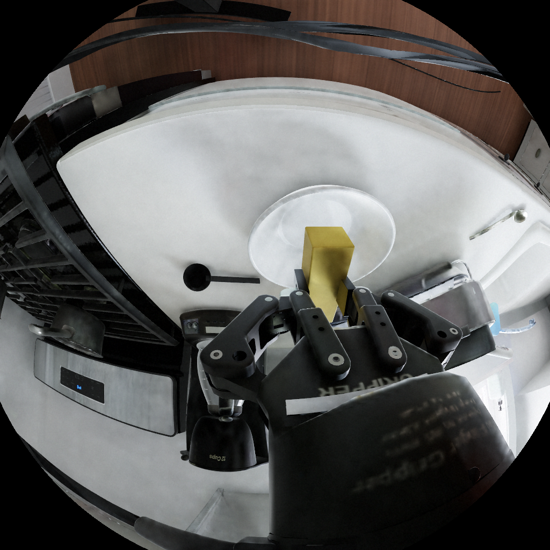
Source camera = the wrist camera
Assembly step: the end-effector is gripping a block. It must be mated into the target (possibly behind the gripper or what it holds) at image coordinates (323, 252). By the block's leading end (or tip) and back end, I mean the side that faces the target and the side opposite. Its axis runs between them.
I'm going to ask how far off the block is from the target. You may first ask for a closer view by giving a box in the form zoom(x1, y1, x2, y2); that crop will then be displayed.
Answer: zoom(150, 130, 460, 440)
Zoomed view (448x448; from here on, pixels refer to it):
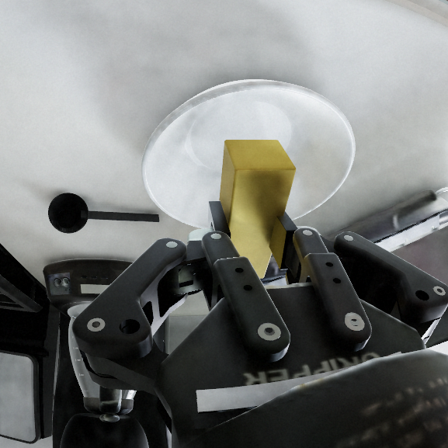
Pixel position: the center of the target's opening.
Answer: (251, 177)
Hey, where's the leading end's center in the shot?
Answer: (242, 201)
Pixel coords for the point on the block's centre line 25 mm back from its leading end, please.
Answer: (250, 232)
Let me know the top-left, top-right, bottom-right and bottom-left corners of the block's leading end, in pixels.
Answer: (223, 138), (278, 139), (255, 247), (213, 249)
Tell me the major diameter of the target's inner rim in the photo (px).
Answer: 204 px
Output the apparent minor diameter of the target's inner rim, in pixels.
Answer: 137 px
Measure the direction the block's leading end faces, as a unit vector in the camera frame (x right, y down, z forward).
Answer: [-0.02, -0.67, 0.74]
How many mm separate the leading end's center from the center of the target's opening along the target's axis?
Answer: 16.7 mm
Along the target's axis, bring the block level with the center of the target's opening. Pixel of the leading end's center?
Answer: (238, 179)
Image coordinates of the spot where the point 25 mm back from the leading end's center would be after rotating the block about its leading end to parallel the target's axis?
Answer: (248, 239)
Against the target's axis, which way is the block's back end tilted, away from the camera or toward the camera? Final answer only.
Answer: toward
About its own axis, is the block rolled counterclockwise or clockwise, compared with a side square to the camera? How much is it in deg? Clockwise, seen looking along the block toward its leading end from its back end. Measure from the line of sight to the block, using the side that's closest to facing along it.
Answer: clockwise, 18°
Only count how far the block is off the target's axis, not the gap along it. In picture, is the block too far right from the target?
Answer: No
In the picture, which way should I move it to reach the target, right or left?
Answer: right
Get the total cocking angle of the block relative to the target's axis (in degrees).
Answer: 14°
